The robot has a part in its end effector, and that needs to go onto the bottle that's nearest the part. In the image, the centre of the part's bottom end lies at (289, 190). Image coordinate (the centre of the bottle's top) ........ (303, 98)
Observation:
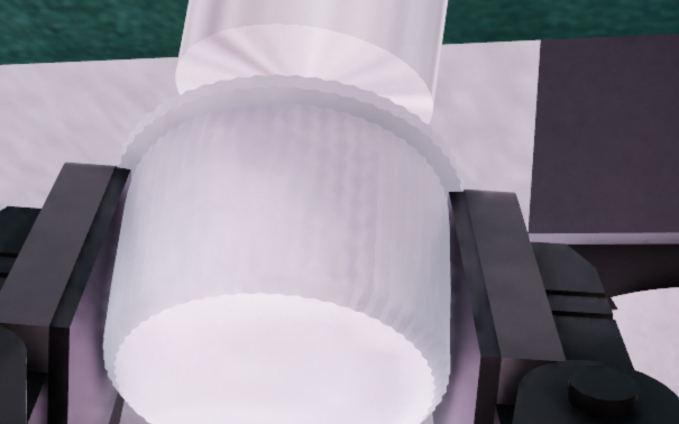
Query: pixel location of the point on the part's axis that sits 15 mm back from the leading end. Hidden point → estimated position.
(279, 317)
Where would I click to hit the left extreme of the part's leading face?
(116, 170)
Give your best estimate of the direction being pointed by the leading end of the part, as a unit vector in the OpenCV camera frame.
[0.07, -0.72, 0.69]
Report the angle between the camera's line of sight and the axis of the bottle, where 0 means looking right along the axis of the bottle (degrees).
61
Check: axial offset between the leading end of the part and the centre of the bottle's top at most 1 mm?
no
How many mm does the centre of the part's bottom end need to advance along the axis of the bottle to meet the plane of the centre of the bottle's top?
8 mm
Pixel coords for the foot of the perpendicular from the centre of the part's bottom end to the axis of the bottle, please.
(292, 169)
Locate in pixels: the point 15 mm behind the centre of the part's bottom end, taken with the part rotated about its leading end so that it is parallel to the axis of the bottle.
(267, 331)
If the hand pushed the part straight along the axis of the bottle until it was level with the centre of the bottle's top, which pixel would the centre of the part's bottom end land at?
(300, 120)
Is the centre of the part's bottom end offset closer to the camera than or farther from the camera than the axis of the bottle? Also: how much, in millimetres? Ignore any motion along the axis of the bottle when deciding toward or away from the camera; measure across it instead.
5 mm farther
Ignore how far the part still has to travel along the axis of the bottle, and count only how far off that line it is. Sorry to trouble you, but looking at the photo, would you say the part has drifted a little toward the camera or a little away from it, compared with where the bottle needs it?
away
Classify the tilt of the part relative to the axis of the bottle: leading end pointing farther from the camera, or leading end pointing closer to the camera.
farther
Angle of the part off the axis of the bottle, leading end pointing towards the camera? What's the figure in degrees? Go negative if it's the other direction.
-12
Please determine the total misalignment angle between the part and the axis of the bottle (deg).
12
